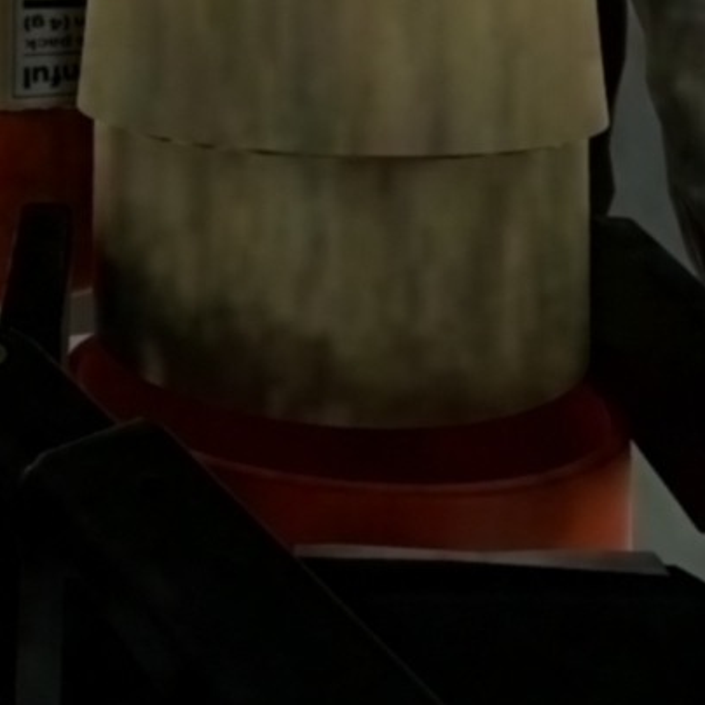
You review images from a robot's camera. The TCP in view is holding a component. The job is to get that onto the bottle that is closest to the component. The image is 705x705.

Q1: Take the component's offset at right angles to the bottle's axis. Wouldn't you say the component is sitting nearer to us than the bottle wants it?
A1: Yes

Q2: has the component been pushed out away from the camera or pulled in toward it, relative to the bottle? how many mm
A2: pulled in toward the camera, 6.4 mm

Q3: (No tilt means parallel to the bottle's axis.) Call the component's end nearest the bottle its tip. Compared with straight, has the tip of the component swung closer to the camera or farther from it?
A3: farther
